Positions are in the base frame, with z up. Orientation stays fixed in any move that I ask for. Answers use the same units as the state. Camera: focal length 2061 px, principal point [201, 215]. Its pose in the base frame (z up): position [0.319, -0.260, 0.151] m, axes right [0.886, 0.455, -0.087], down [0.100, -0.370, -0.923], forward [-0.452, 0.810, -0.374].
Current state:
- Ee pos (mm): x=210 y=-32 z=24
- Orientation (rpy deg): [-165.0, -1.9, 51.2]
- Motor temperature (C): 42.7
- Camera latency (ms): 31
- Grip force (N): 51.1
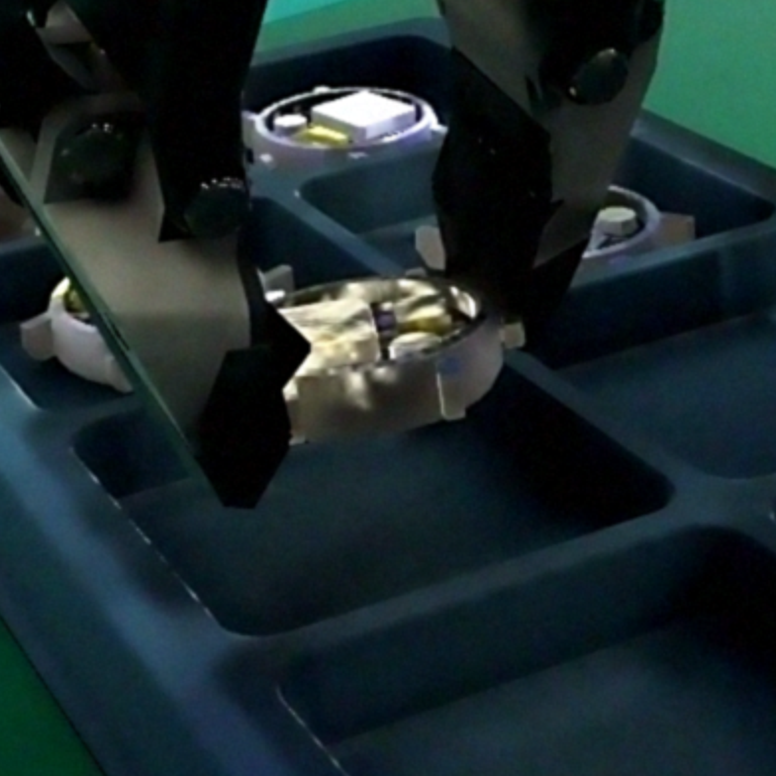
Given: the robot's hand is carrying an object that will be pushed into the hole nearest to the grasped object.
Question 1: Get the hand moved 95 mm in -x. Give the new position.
x=115 y=-32 z=24
